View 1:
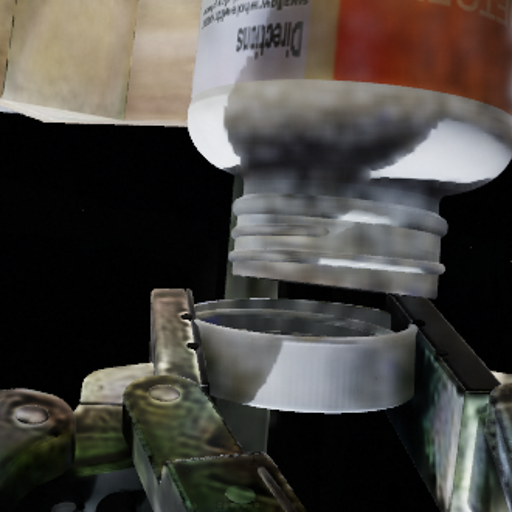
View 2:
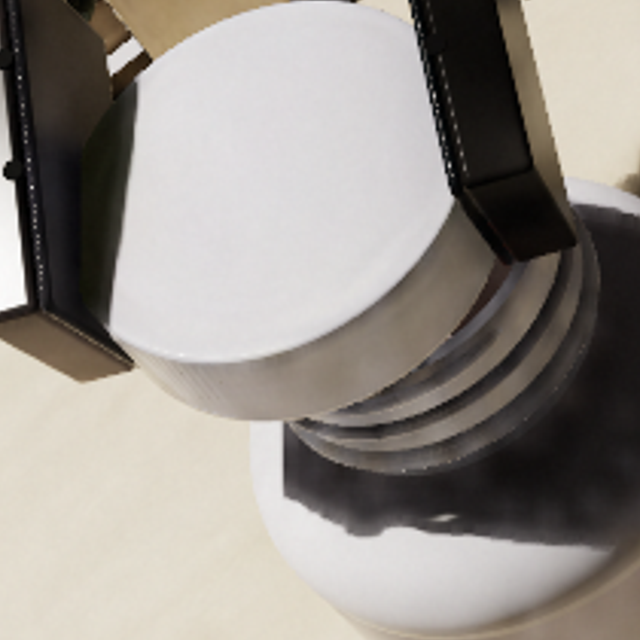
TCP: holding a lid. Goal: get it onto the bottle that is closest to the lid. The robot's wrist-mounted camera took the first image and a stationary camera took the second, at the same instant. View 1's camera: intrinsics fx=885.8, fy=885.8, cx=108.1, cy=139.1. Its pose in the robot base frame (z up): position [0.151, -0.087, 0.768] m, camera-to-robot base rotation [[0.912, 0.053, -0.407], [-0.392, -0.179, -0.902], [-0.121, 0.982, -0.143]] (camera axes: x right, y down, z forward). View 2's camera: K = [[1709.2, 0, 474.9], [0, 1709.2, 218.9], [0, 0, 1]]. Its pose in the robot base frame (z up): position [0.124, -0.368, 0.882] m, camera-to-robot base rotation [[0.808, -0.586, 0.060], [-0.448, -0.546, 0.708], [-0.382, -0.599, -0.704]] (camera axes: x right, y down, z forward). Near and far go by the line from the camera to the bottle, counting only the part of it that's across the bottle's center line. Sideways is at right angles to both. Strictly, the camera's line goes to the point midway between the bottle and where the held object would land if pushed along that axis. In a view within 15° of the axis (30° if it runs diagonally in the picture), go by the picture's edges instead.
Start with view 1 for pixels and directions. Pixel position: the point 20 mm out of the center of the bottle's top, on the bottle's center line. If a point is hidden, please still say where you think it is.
(321, 403)
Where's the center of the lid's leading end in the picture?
(296, 316)
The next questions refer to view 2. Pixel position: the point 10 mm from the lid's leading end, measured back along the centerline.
(266, 177)
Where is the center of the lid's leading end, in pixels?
(305, 235)
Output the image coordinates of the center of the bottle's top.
(380, 243)
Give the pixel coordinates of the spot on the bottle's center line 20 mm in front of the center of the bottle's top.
(286, 111)
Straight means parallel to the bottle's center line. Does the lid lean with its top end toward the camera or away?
toward
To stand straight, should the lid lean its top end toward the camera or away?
away
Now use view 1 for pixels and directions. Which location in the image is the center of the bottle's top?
(331, 286)
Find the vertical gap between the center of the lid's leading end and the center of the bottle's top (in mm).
6 mm
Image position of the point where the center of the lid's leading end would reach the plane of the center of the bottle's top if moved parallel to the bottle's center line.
(299, 282)
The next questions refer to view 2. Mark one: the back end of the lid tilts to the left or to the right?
right
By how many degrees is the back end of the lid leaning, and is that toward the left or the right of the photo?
2°, toward the right.
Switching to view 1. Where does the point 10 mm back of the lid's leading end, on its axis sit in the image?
(295, 373)
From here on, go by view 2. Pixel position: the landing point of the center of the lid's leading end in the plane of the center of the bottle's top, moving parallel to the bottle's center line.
(332, 270)
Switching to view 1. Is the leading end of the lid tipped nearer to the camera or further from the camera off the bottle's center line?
Nearer
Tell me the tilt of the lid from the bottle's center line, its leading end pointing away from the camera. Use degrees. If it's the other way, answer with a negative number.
-8
